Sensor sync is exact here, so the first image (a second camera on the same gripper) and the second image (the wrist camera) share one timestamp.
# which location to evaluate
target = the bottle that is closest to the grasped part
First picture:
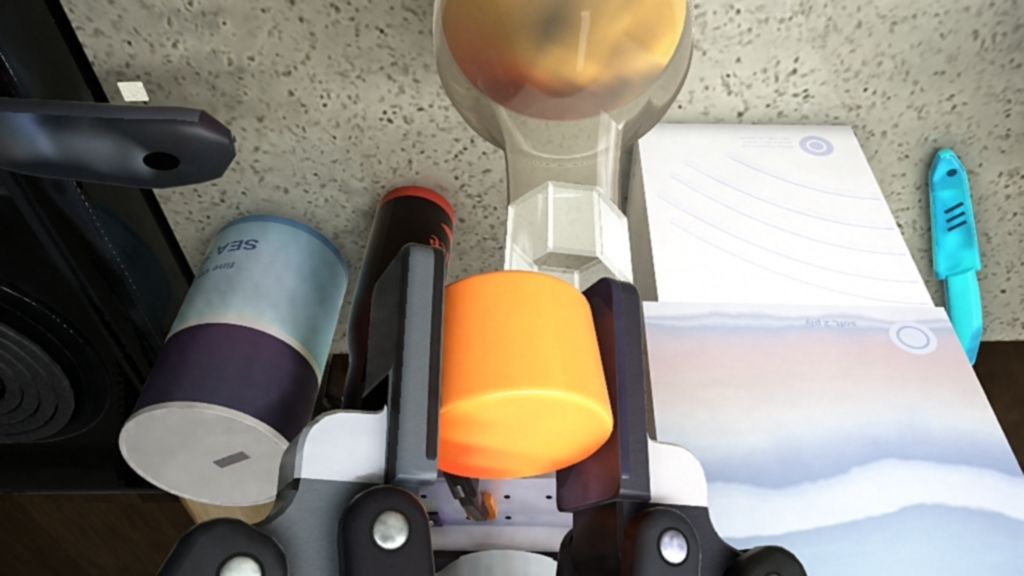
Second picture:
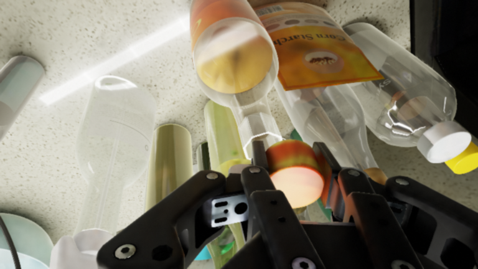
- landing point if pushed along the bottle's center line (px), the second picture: (283, 146)
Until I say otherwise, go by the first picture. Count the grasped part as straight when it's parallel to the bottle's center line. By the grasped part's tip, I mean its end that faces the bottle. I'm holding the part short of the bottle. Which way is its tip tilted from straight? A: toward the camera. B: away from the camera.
A
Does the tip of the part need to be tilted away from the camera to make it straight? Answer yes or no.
yes
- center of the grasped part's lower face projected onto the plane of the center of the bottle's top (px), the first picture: (505, 275)
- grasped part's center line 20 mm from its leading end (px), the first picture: (513, 426)
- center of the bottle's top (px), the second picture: (263, 147)
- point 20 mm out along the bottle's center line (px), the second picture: (272, 173)
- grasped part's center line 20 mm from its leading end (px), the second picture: (293, 185)
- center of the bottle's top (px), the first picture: (564, 295)
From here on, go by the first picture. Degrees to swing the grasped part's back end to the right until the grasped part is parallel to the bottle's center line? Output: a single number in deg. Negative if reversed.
-8
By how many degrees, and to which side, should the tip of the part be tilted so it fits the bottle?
8° to the right
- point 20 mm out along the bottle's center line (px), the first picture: (565, 379)
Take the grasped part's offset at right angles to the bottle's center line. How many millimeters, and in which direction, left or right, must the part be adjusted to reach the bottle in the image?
11 mm, right
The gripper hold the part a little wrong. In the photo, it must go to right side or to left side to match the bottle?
Right side
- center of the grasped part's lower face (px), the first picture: (502, 320)
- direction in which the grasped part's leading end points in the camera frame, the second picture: [0.02, -0.58, 0.82]
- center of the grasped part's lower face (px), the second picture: (288, 159)
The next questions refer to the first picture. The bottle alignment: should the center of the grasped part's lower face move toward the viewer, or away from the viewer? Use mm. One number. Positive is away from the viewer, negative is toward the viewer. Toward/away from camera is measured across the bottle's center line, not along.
5
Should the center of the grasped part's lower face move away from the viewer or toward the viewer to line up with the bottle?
away
